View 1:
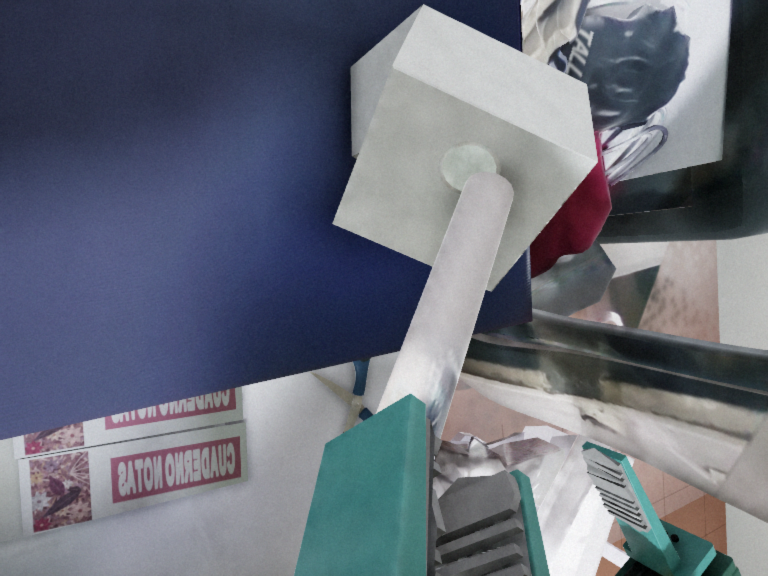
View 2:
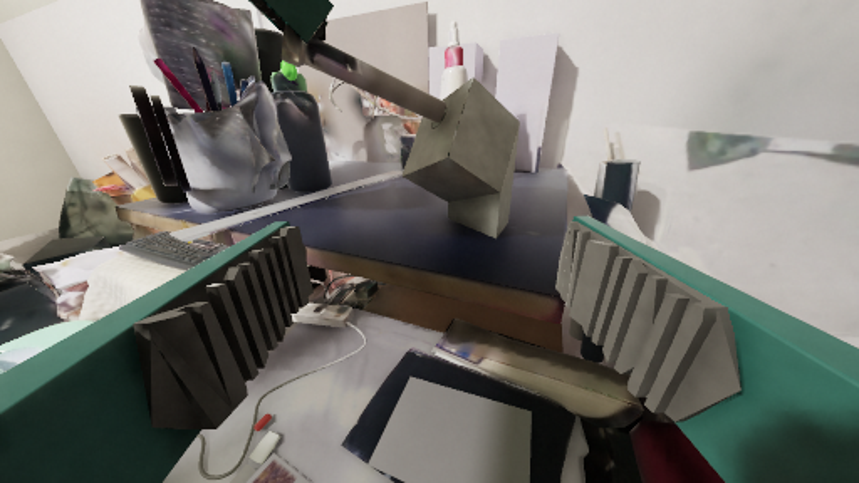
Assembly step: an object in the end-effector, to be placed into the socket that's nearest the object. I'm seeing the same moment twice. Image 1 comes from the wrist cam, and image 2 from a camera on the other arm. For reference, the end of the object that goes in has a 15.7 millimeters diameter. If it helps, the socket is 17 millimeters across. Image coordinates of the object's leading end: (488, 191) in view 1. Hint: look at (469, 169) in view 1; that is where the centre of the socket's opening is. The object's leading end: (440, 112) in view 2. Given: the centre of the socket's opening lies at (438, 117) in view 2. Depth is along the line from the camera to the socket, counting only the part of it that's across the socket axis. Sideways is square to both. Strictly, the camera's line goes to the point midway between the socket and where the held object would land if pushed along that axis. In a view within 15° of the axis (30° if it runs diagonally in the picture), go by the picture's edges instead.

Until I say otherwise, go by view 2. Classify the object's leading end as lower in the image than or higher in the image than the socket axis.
higher

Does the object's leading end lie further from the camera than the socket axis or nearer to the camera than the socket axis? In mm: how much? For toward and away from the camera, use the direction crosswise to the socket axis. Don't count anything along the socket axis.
nearer, 8 mm

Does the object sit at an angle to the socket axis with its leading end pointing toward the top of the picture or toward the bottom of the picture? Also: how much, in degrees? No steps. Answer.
up, 11°
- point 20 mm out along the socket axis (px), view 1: (462, 206)
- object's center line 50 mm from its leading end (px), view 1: (445, 316)
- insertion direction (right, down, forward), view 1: [0.21, -0.70, 0.68]
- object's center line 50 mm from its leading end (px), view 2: (378, 83)
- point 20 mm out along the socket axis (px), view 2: (418, 102)
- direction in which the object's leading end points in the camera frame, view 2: [0.86, 0.16, 0.48]
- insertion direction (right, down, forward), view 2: [0.78, 0.34, 0.52]
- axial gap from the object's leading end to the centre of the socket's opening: 4 mm
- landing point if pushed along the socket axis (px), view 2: (444, 115)
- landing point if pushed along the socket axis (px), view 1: (489, 183)

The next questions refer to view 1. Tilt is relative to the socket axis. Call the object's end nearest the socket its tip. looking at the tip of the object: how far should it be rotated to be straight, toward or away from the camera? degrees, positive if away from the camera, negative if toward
+9°

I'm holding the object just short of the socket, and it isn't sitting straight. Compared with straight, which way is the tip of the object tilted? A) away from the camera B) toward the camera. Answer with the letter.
B

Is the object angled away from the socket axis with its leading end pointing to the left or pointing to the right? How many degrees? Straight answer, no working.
right, 8°

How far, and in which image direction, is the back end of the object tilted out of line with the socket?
8° to the left
